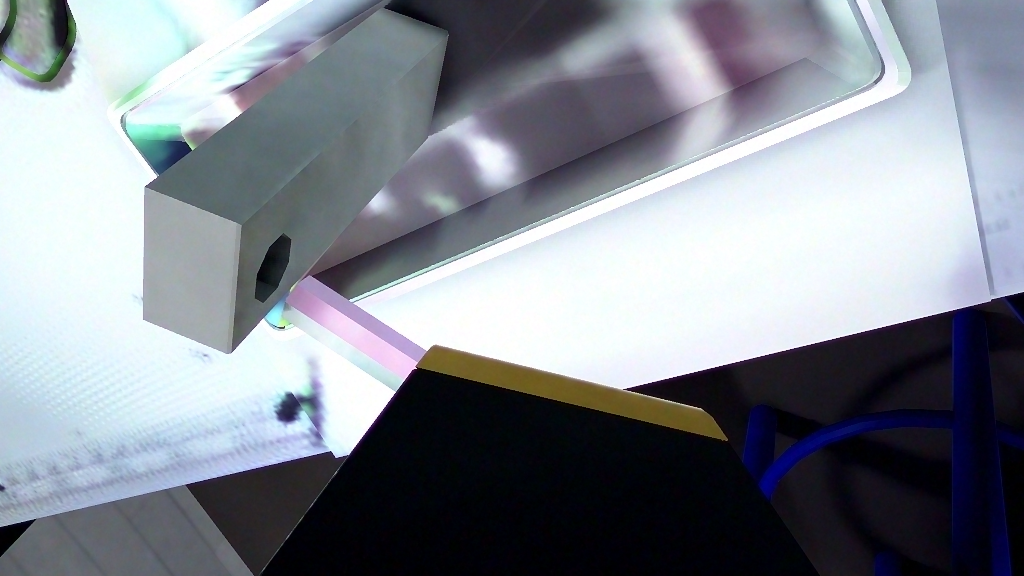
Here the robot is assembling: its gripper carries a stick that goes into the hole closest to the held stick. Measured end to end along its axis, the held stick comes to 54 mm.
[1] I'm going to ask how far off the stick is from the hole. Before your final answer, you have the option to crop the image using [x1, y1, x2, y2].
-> [190, 130, 500, 440]
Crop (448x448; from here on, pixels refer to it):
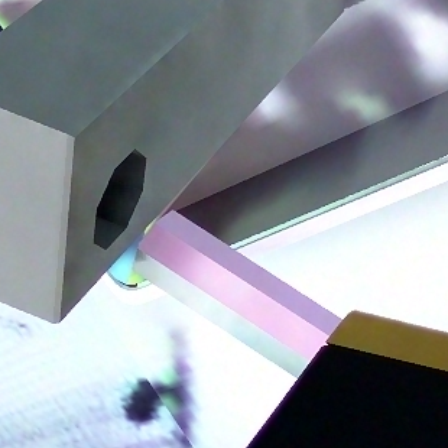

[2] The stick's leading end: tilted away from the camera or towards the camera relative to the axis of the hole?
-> Away

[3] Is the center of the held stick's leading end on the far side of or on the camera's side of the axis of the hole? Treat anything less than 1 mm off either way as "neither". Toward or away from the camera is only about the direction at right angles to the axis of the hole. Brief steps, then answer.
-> Leading end at (156, 242), hole at (120, 199)
Gap along the axis ≈ 4.0 mm
Pushed straight in, it lands at (122, 228)
Its miss has a component of 12.5 px away from the camera
Scale that way ≈ 3.31 px/mm
Offset = 12.5 / 3.31 = 3.8 mm
Answer: Far side
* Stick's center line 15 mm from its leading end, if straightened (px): (289, 295)
